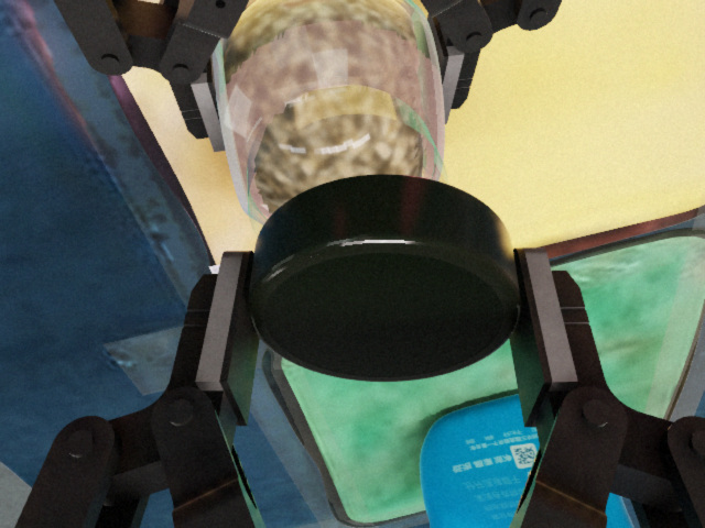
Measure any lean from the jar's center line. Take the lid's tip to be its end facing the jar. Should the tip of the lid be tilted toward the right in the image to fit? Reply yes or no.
no
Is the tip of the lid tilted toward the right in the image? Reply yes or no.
yes
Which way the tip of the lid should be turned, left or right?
It should be turned to the left.
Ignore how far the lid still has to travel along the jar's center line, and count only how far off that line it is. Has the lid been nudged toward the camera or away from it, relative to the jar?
Toward it
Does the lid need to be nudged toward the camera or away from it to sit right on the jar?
Away from it
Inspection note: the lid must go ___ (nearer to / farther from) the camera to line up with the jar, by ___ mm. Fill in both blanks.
Farther from, 1.7 mm
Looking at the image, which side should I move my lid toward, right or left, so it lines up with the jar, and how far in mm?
Left, 4.6 mm
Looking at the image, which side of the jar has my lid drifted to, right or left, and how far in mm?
Right, 4.6 mm
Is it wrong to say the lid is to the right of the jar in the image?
No
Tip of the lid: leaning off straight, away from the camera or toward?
Toward
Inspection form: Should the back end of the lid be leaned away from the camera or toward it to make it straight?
The back end should be leaned 10° toward the camera.
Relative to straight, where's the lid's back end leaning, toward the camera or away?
It's leaning away from the camera.
